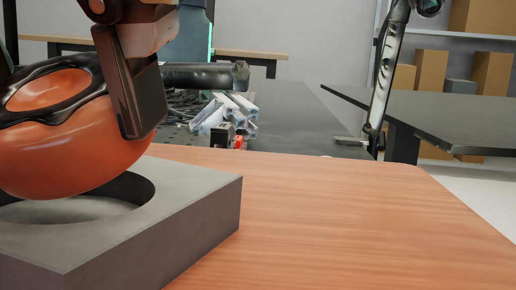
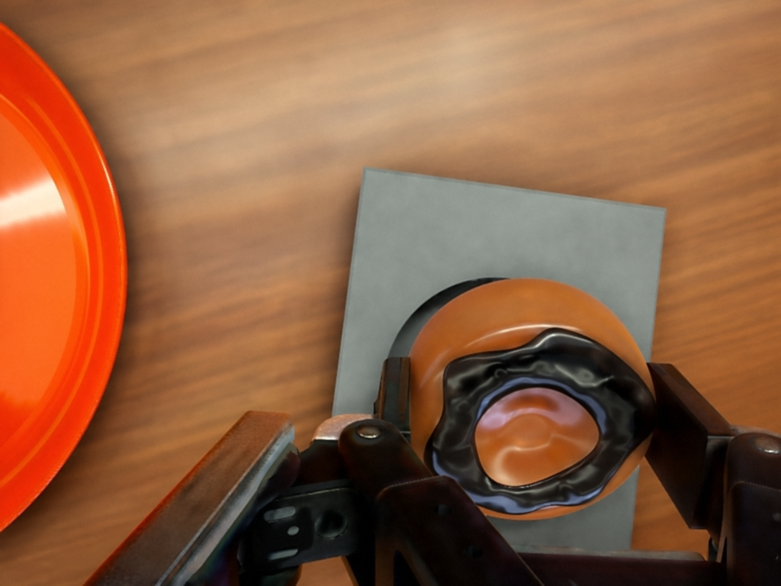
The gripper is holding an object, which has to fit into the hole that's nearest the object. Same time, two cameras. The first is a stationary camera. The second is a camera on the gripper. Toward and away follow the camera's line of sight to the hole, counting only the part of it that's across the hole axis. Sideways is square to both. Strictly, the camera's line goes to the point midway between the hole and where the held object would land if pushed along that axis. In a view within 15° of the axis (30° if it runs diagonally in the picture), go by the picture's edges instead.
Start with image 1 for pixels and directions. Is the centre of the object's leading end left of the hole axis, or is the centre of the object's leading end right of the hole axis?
right
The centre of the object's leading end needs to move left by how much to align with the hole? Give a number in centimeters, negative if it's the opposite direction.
0.5
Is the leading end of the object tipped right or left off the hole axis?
right
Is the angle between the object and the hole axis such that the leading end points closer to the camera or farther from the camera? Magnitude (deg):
20 deg farther
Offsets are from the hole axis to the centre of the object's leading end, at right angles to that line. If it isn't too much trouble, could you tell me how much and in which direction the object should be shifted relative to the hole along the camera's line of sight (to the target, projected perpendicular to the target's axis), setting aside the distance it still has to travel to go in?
3 mm toward the camera
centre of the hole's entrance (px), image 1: (64,189)
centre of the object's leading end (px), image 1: (79,146)
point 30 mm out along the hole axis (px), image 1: (63,107)
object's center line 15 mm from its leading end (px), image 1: (62,113)
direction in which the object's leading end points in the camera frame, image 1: [0.16, 0.77, 0.62]
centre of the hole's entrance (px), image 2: (495,390)
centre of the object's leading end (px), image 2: (517,375)
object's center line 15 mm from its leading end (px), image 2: (525,409)
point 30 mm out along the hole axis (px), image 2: (524,405)
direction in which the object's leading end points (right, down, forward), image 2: [0.04, -0.44, 0.90]
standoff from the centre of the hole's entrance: 1.5 cm
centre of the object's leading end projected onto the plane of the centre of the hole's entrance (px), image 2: (503,370)
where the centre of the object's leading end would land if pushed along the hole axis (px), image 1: (79,185)
